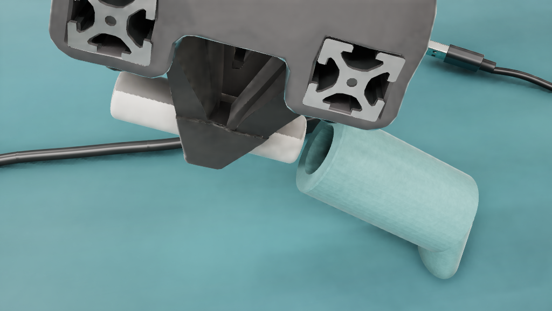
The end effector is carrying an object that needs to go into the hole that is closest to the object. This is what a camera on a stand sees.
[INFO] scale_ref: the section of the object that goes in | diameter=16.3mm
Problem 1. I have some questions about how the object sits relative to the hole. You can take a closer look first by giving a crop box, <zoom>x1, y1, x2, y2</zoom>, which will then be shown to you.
<zoom>80, 0, 380, 300</zoom>
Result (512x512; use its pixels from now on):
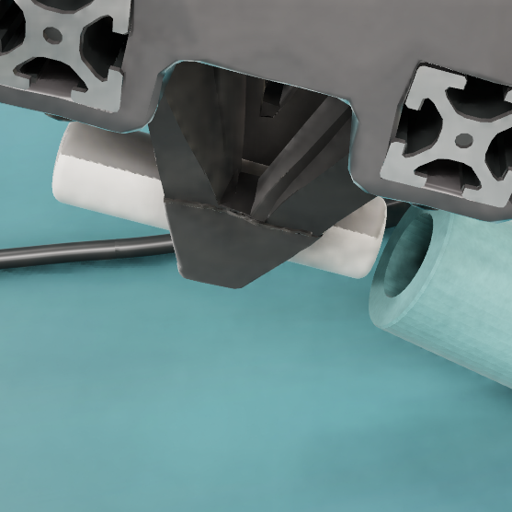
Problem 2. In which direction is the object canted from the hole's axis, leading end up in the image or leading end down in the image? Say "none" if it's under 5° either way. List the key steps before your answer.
Leading end at (376, 239)
50 mm back along its center line: (112, 168)
If it were straight, that would be at (128, 118)
The difference has a component of 52.5 px down in the image
At about 5.66 px/mm, that's 52.5 / 5.66 = 9.3 mm
Its tail end leans asin(9.3 / 50) = 11° that way, so its leading end points up in the image
Answer: up
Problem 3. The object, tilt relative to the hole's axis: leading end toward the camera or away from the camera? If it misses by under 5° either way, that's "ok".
toward
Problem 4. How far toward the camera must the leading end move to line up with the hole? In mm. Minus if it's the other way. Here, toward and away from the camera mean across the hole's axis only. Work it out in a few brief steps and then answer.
Leading end at (376, 239), hole at (407, 254)
Gap along the axis ≈ 6.9 mm
Pushed straight in, it lands at (407, 254)
Its miss has a component of 0.8 px away from the camera
Scale that way ≈ 1.78 px/mm
Offset = 0.8 / 1.78 = 0.4 mm
Answer: +0.4
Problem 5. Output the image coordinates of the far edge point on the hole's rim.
(394, 248)
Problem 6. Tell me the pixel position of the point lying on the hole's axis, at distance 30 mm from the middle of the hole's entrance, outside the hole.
(266, 186)
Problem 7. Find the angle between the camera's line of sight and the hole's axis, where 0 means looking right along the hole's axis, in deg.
70°
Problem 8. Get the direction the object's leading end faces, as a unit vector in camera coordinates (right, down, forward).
[0.96, 0.25, 0.14]
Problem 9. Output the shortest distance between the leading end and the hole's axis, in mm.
0.5 mm
